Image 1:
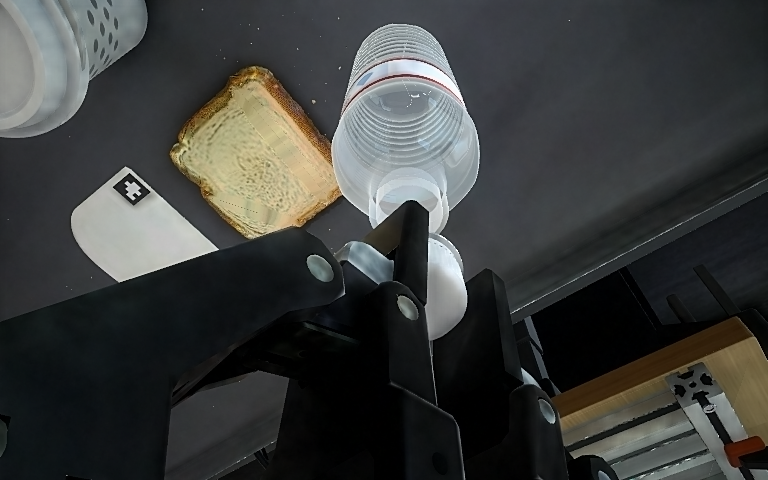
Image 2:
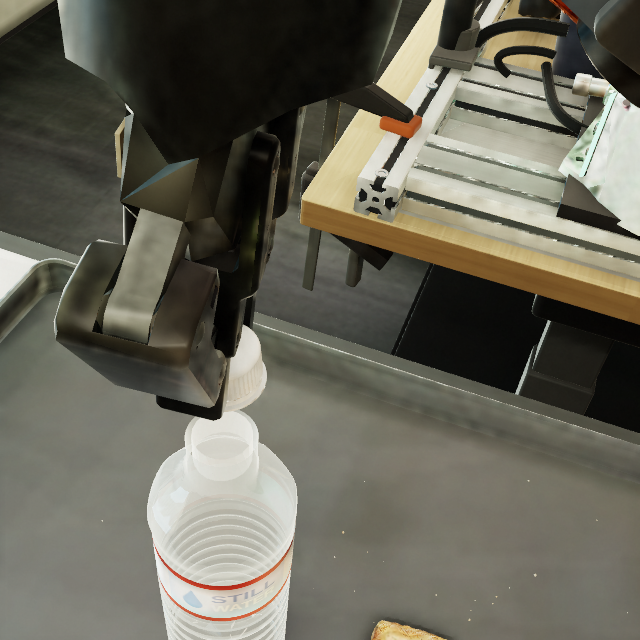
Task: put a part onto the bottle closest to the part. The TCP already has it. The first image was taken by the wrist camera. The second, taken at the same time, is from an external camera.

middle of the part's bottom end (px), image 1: (414, 272)
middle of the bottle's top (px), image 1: (409, 215)
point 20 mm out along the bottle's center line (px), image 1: (412, 249)
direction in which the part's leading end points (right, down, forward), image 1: [-0.01, -0.45, 0.89]
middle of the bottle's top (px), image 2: (222, 433)
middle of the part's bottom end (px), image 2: (226, 379)
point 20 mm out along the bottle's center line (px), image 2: (221, 398)
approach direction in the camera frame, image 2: [-0.07, 0.70, 0.71]
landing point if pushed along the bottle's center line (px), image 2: (227, 430)
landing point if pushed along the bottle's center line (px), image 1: (410, 221)

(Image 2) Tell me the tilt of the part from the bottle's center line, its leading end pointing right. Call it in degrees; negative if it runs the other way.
6

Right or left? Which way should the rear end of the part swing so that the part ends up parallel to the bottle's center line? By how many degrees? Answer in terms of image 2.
right, 6°

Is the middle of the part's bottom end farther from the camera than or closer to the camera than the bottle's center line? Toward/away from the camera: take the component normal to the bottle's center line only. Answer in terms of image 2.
farther

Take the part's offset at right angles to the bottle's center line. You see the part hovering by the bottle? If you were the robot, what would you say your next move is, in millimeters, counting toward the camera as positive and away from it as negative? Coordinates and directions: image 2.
+1.3 mm

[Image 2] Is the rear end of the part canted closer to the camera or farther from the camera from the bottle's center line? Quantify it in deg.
closer, 2°

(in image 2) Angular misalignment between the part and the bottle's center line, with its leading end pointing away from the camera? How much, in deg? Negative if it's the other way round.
2
